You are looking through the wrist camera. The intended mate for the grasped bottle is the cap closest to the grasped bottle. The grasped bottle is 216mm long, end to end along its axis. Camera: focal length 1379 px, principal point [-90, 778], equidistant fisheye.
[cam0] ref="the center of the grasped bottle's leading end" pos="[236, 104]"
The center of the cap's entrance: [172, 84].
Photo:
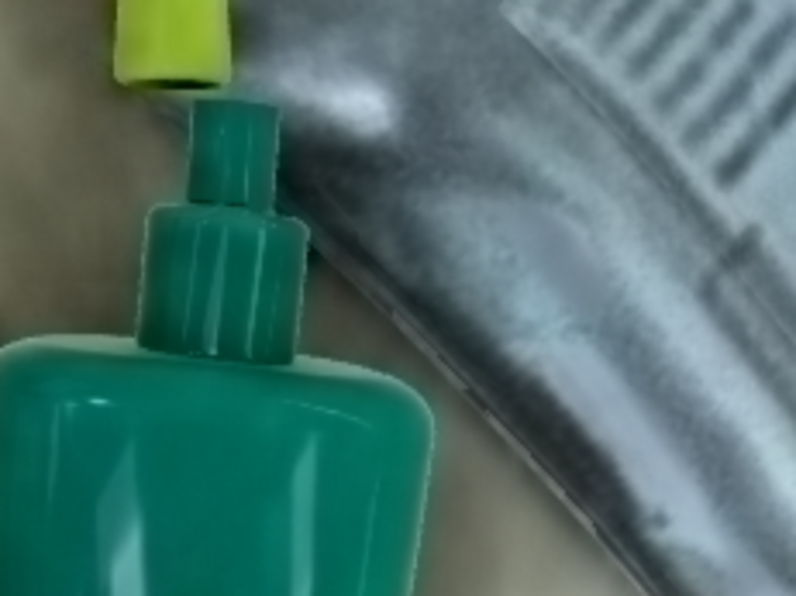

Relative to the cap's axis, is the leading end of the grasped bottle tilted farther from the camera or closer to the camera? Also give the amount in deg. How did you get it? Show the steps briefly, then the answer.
If it were straight, the grasped bottle would be seen about 85° from end-on
It's seen about 85° from end-on
Its back end leans 85 - 85 = 0°
Answer: 0°
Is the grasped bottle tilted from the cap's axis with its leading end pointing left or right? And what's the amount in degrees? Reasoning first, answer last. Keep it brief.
Leading end at [236, 104]
30 mm back along its center line: [211, 400]
If it were straight, that would be at [230, 401]
The difference has a component of 19.1 px left
At about 9.93 px/mm, that's 19.1 / 9.93 = 1.9 mm
Its back end leans asin(1.9 / 30) = 4° that way, so its leading end points right
Answer: right, 4°
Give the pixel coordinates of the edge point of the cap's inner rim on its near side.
[171, 78]
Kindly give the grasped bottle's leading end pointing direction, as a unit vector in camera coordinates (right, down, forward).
[0.05, -0.91, -0.40]
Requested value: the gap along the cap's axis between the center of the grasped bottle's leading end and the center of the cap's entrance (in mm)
2.3 mm
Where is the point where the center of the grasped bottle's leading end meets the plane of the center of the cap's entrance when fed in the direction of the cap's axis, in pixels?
[236, 81]
